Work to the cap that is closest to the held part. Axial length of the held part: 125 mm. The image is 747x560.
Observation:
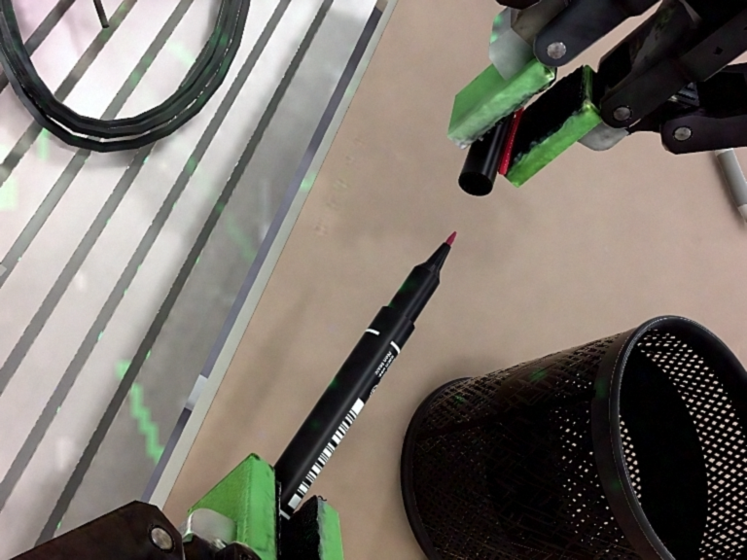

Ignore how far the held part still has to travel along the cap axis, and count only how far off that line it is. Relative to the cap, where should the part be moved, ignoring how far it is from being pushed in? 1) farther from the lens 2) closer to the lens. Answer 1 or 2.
1
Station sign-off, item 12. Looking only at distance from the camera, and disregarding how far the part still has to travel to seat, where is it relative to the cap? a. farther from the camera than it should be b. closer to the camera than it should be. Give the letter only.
b
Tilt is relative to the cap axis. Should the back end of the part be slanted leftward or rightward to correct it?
It should be slanted rightward.
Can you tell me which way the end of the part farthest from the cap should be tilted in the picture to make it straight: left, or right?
Right
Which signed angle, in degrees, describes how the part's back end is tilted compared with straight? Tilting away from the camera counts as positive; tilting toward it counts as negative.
+11.6°
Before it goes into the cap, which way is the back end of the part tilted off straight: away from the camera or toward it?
The back end is tilted 11.6° away from the camera.
